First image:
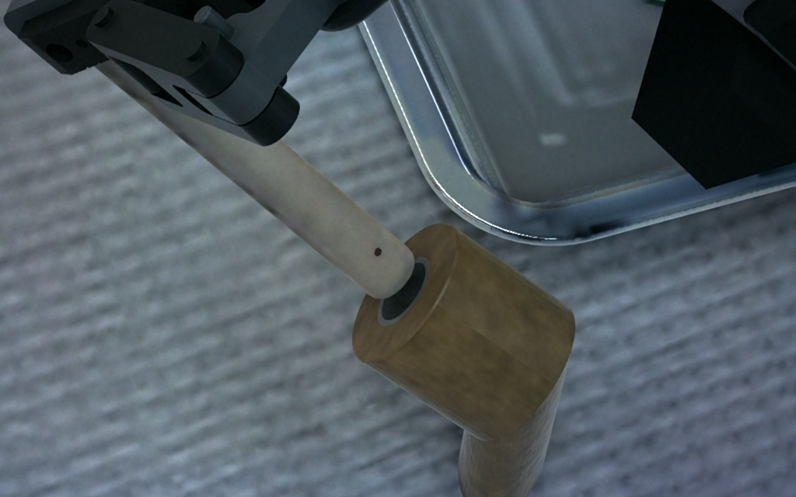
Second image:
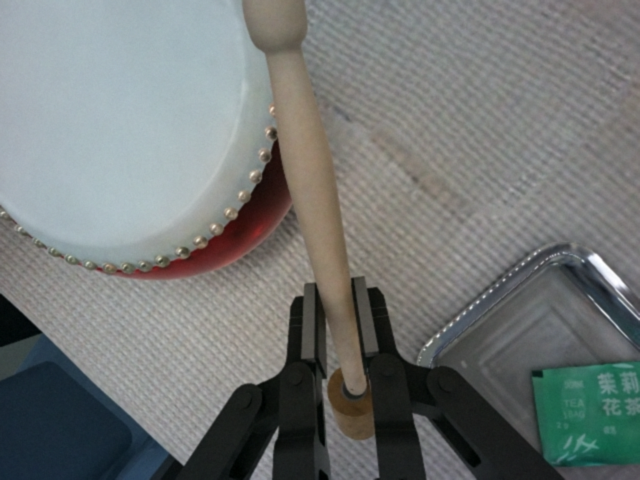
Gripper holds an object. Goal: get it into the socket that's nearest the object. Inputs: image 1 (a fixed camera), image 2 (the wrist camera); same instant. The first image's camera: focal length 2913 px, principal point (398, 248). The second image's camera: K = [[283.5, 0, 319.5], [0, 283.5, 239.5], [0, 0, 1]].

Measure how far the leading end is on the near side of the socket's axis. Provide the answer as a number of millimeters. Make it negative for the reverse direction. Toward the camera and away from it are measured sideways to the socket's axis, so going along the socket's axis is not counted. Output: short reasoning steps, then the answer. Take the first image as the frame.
The first image: leading end at (395, 277), socket at (403, 291)
The second image: leading end at (356, 385), socket at (353, 388)
Let g be the gap along the axis, d the offset away from the first image's camera, and s the offset downward in the first image
s ≈ -1.8 mm
In the first image it looks 3.6 mm out along the axis: 0.92 g + 0.4 d = 3.6
In the second image it looks 2.5 mm across the axis (right is positive): 0.66 d - 0.75 s = 2.5
Solving: g = 3.2 mm, d = 1.7 mm
=> -1.7
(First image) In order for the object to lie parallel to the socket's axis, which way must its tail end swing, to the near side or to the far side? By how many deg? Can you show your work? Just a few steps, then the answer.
If it were straight, the object would be seen about 67° from end-on
It's seen about 60° from end-on
Its tail end leans 67 - 60 = 7° to the near side, so its leading end points to the far side
=> 7° to the far side
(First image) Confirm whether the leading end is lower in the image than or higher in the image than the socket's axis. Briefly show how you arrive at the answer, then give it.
Leading end at (395, 277), socket at (403, 291)
Gap along the axis ≈ 3.2 mm
Pushed straight in, it lands at (405, 283)
Its miss has a component of 7.2 px toward the top of the picture
Scale that way ≈ 3.94 px/mm
Offset = 7.2 / 3.94 = 1.8 mm
=> Higher
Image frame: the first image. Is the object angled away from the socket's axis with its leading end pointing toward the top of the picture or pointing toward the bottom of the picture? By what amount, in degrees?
5° down
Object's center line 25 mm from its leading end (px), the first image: (329, 221)
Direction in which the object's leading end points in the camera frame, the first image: [0.66, 0.56, 0.49]
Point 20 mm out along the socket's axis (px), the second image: (350, 374)
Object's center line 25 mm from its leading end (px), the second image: (353, 372)
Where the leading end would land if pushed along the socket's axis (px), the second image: (356, 387)
